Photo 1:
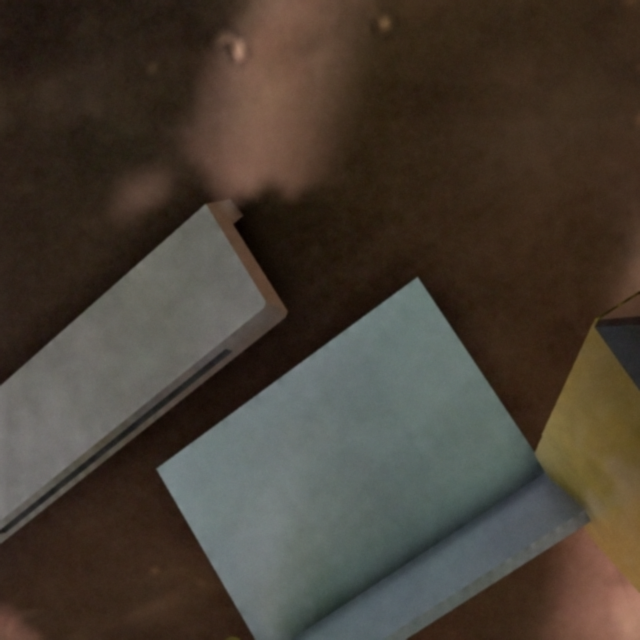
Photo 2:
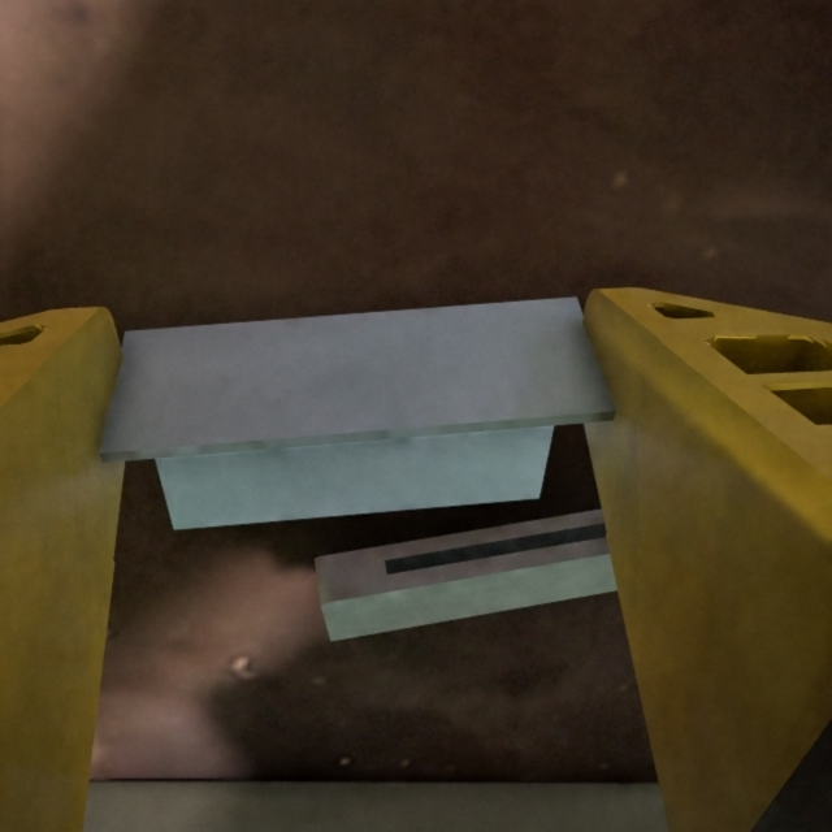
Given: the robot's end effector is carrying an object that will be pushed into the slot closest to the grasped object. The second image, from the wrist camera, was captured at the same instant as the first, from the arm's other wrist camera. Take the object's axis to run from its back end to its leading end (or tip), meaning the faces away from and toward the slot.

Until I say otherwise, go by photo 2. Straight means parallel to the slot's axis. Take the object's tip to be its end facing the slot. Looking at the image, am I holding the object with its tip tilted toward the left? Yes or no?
No
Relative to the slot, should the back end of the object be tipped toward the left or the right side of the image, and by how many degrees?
Toward the right side, 5 degrees
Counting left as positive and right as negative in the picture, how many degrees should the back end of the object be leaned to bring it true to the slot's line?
-5°
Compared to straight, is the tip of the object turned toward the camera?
Yes
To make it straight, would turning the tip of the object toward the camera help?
No
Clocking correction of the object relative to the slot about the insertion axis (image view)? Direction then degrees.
CCW 5 deg
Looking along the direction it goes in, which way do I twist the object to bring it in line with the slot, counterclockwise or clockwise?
Twist it 5° counterclockwise.
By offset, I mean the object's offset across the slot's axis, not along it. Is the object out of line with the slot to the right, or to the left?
left
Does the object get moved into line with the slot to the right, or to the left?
right
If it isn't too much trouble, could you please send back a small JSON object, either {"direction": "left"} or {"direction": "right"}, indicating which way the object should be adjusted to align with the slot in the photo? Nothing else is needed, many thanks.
{"direction": "right"}
